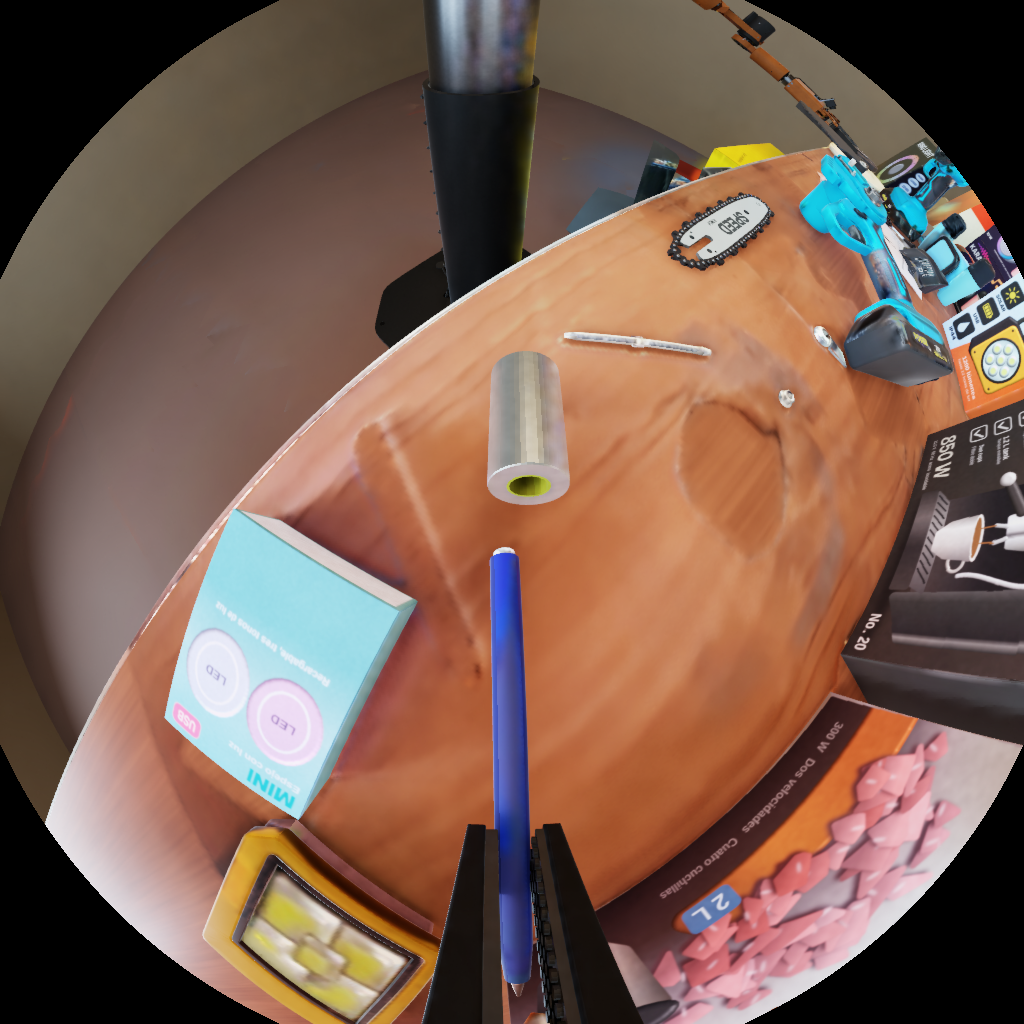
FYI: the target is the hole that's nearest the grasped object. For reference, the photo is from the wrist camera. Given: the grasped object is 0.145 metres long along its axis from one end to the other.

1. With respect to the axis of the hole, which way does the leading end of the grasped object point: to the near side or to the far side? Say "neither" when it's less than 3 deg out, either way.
Far side

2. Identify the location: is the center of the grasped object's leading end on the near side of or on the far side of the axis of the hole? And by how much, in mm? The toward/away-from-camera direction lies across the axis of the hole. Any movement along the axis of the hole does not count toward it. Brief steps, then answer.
Leading end at (504, 552), hole at (528, 486)
Gap along the axis ≈ 22.0 mm
Pushed straight in, it lands at (504, 491)
Its miss has a component of 5.1 px to the far side
Scale that way ≈ 1.43 px/mm
Offset = 5.1 / 1.43 = 3.6 mm
Answer: Far side, 3.6 mm

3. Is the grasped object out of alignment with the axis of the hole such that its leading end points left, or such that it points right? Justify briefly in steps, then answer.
Leading end at (504, 552)
50 mm back along its center line: (508, 712)
If it were straight, that would be at (504, 712)
The difference has a component of 5.3 px right
At about 3.55 px/mm, that's 5.3 / 3.55 = 1.5 mm
Its tail end leans asin(1.5 / 50) = 2° that way, so its leading end points left
Answer: Left
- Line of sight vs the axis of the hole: 60 deg
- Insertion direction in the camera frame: [0.00, -0.90, 0.43]
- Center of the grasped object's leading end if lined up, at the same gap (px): (530, 548)
